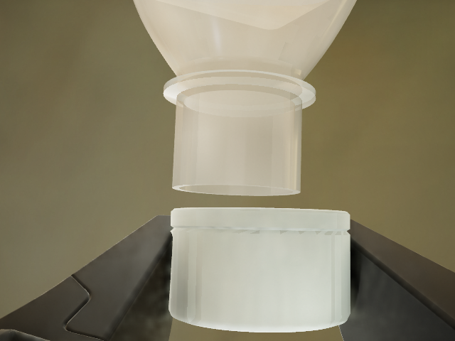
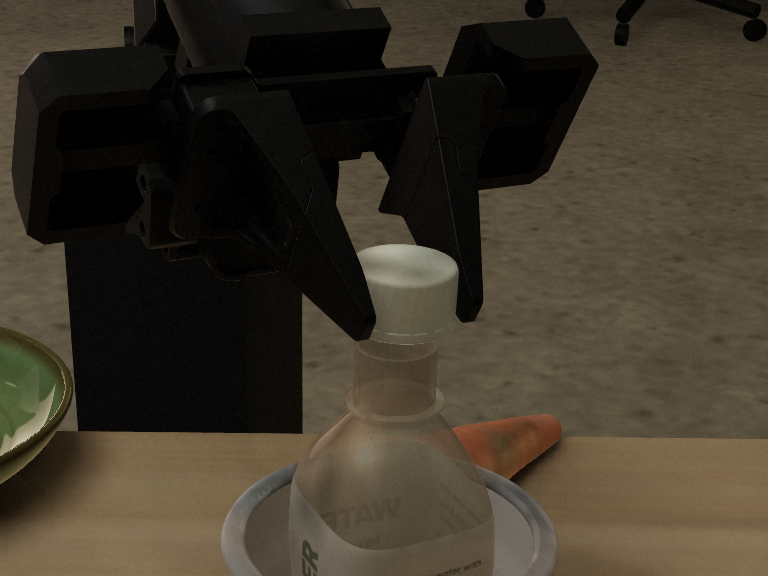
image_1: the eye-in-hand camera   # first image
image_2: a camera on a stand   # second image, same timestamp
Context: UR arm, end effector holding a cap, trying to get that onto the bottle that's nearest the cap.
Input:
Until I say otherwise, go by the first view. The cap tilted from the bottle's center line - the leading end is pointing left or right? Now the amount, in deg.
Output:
1.1° left
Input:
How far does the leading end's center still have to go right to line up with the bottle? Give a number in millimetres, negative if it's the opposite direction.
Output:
-4.6
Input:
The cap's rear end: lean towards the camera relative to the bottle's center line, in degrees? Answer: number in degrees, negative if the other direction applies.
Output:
-1.2
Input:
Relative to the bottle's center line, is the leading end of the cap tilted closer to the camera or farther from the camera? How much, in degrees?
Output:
1.2° closer
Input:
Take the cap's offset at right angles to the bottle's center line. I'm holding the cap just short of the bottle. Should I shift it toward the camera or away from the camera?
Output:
I should shift it away from the camera.
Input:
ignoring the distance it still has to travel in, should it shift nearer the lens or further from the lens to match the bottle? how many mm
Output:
further from the lens, 5.0 mm
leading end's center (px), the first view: (259, 210)
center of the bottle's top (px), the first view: (236, 190)
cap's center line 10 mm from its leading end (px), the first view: (258, 265)
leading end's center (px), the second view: (400, 321)
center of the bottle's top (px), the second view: (396, 343)
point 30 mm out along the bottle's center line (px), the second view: (398, 248)
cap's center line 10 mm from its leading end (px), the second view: (402, 290)
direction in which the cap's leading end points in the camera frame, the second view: [-0.05, 0.92, 0.40]
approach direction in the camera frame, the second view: [-0.02, 0.92, 0.39]
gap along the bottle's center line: 4.0 mm
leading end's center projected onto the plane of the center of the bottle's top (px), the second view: (400, 333)
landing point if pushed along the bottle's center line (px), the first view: (260, 189)
